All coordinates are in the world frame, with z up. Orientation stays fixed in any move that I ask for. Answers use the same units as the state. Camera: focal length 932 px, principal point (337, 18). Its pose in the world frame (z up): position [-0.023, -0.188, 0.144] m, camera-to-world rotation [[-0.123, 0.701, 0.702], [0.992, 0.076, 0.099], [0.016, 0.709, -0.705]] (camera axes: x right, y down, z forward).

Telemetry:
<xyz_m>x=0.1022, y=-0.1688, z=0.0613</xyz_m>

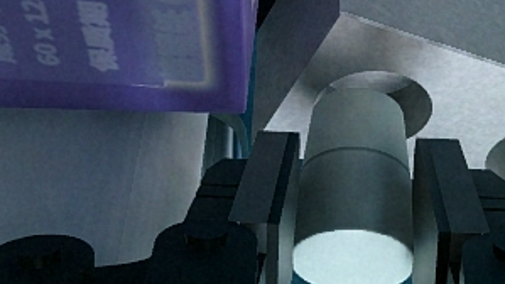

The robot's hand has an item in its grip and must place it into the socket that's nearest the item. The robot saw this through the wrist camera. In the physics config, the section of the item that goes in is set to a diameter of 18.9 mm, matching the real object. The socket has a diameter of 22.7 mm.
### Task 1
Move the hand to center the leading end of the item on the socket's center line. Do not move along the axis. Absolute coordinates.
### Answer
x=0.1070, y=-0.1650, z=0.0613

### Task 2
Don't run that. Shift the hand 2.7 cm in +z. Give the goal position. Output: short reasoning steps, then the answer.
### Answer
Now at x=0.1022, y=-0.1688, z=0.0613
Move by x=0.0000, y=0.0000, z=0.0270
x: 0.1022 + 0.0000 = 0.1022
y: -0.1688 + 0.0000 = -0.1688
z: 0.0613 + 0.0270 = 0.0883
Answer: x=0.1022, y=-0.1688, z=0.0883
